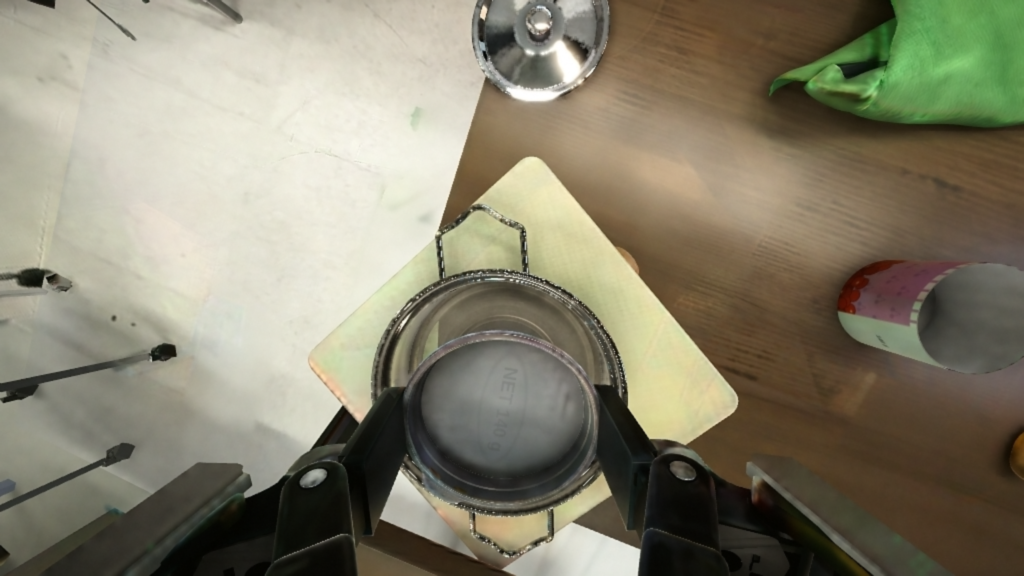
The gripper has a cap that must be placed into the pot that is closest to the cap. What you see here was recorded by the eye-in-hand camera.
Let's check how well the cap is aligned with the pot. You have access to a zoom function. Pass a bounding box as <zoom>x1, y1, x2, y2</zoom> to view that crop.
<zoom>290, 36, 830, 576</zoom>
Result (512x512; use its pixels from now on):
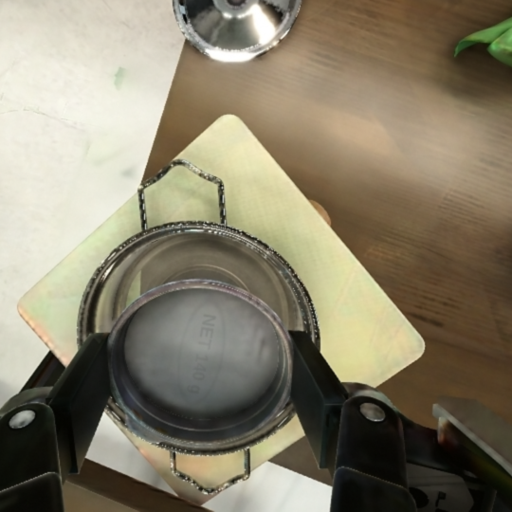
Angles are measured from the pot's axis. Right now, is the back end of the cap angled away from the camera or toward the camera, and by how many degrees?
Away from the camera, 7 degrees
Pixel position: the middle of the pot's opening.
[193, 343]
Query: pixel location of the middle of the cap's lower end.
[201, 355]
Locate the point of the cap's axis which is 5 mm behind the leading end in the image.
[200, 363]
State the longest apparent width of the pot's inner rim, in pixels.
237 px
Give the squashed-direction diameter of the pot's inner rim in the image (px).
223 px
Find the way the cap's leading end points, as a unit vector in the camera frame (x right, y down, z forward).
[0.04, -0.25, 0.97]
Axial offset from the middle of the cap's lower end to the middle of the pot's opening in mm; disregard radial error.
10 mm
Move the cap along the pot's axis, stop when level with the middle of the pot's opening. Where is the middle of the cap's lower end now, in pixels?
[204, 343]
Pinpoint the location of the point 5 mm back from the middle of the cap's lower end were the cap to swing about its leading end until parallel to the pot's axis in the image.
[199, 361]
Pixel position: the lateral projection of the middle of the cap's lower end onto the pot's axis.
[189, 355]
